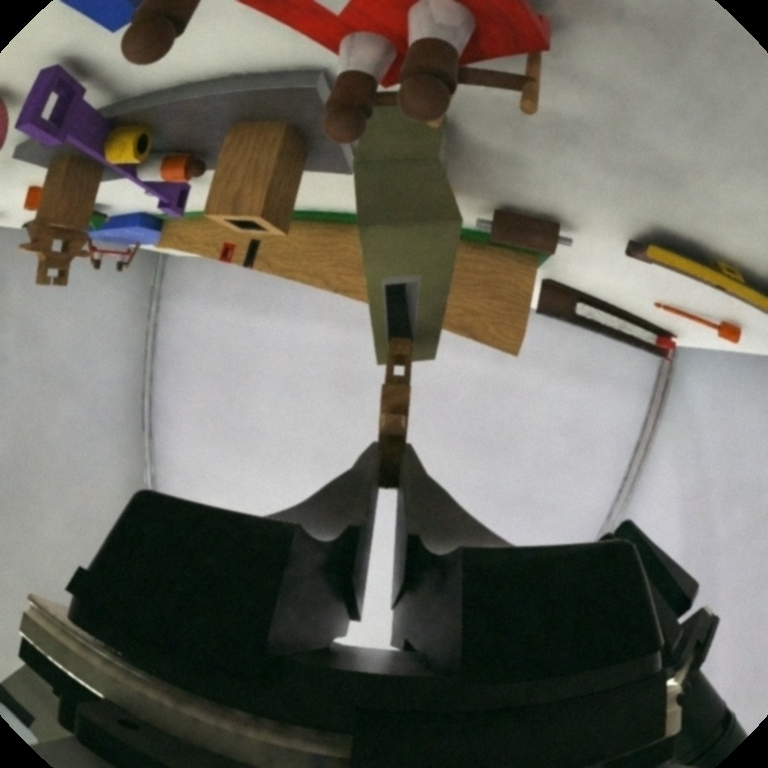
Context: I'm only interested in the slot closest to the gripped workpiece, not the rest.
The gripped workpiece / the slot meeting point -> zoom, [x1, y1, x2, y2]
[250, 180, 600, 530]
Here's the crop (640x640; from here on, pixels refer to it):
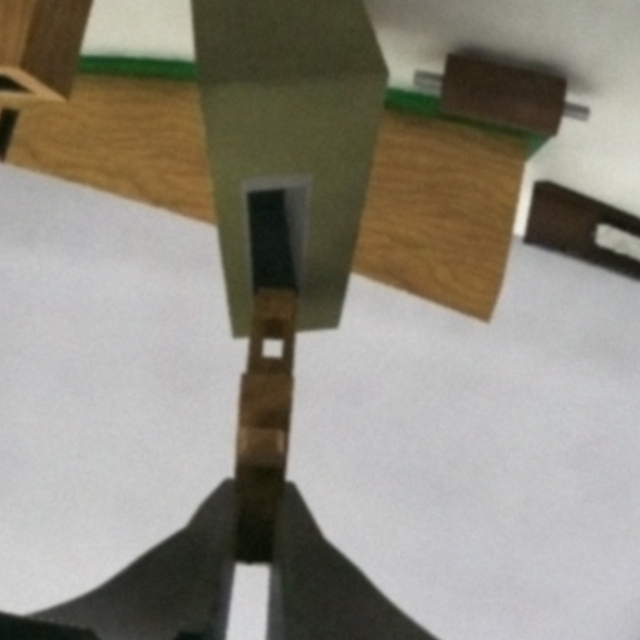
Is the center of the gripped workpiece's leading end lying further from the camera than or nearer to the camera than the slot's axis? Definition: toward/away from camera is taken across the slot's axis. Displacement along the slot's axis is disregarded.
Further
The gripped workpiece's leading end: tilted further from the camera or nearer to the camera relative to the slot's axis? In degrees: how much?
Nearer, 1°
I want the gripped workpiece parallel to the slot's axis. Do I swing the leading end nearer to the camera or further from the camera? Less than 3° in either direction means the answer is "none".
none
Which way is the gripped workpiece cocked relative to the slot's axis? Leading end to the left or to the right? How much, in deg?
Right, 11°
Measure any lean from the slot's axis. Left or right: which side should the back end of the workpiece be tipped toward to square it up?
Right
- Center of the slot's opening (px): [276, 252]
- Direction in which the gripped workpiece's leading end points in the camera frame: [0.09, -0.94, 0.32]
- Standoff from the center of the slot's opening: 2.2 mm
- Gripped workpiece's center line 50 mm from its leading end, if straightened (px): [303, 512]
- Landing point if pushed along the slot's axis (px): [275, 290]
